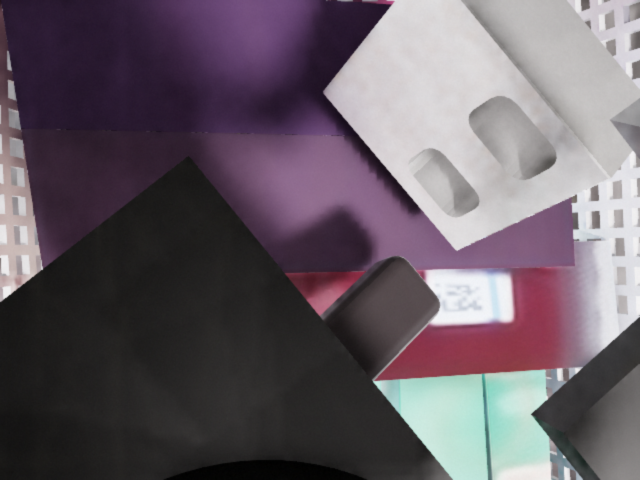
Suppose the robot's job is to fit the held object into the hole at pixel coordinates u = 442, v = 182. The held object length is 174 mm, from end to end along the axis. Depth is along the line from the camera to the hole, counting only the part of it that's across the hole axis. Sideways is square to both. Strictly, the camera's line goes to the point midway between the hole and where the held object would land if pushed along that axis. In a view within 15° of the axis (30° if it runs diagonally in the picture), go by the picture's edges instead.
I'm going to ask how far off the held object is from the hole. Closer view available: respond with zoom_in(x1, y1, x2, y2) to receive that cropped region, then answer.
zoom_in(270, 150, 550, 430)
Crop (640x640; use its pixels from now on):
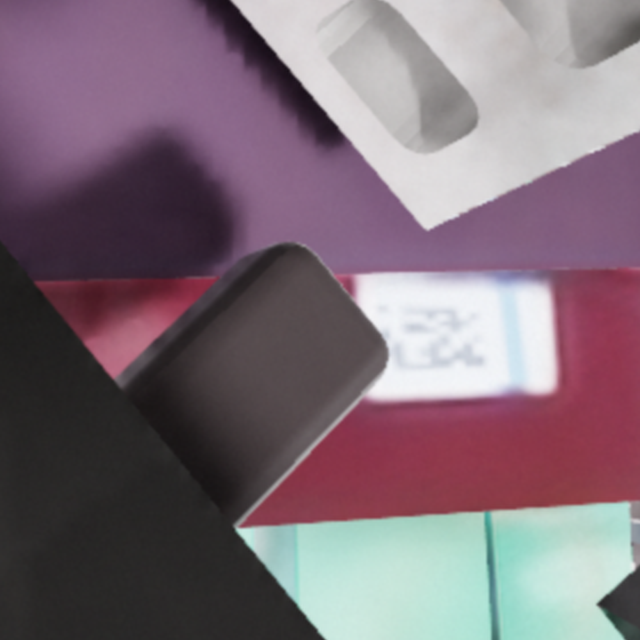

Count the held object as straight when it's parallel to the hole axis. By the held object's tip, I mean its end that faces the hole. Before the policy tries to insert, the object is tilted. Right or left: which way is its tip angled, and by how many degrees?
Right, 2 degrees

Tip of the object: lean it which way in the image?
Left

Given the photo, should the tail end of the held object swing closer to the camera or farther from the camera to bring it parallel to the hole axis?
Closer

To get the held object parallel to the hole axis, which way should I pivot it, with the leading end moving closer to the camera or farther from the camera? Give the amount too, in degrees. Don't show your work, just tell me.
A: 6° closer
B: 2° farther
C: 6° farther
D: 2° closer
B

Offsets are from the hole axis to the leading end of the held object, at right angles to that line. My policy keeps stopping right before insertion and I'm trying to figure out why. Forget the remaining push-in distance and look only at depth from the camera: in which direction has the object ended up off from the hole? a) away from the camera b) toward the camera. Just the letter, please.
a

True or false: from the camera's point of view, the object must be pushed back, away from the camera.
False

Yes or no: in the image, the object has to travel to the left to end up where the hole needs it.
Yes

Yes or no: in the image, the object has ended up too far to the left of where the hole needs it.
No

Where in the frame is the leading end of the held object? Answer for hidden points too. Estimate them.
(328, 298)

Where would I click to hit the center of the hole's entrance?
(395, 75)

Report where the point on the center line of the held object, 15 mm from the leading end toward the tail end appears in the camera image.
(260, 366)

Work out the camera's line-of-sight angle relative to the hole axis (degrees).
49

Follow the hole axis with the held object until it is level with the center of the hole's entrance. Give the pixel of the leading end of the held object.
(419, 201)
